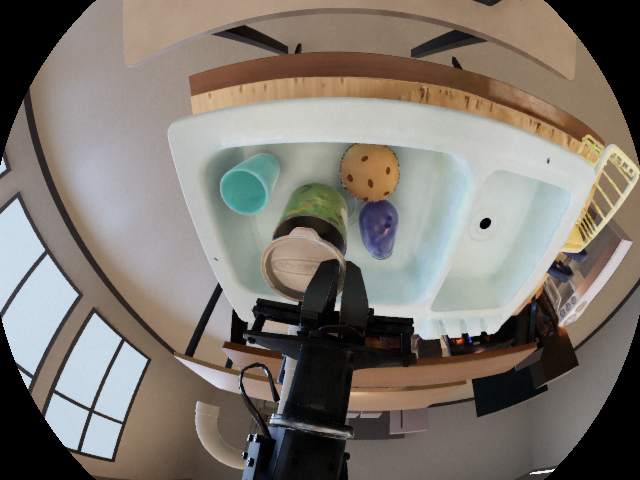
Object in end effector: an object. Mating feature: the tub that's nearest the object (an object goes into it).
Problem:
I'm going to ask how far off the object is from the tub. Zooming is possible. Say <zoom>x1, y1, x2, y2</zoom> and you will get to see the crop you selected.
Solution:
<zoom>230, 200, 370, 340</zoom>
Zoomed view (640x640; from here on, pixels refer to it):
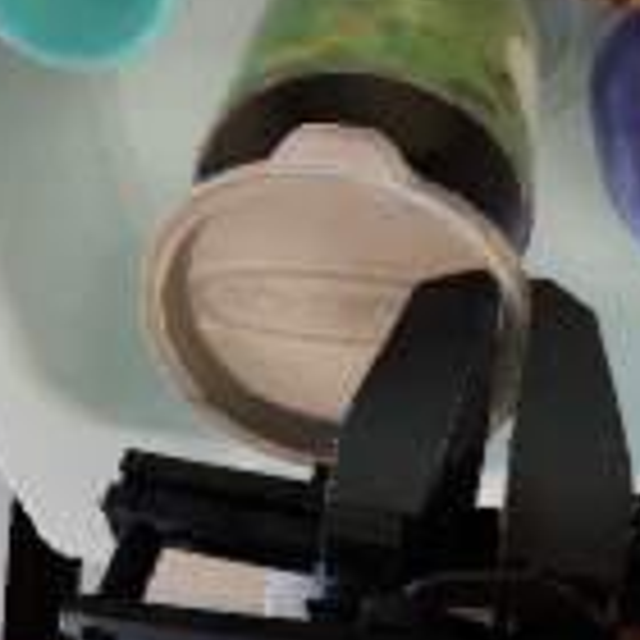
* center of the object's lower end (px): (344,298)
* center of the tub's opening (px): (360,209)
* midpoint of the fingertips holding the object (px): (512,326)
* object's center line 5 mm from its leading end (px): (338,317)
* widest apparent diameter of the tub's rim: 324 px
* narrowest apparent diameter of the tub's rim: 243 px
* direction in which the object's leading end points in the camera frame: [0.14, -0.50, 0.86]
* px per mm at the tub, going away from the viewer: 4.1
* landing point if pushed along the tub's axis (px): (364,211)
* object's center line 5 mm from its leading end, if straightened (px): (339,320)
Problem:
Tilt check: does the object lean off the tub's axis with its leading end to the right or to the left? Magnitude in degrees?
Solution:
3.0° right
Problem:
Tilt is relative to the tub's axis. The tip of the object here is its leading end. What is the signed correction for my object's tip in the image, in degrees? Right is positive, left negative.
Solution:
-3.0°
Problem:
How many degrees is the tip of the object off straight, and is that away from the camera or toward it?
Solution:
8.8°, away from the camera
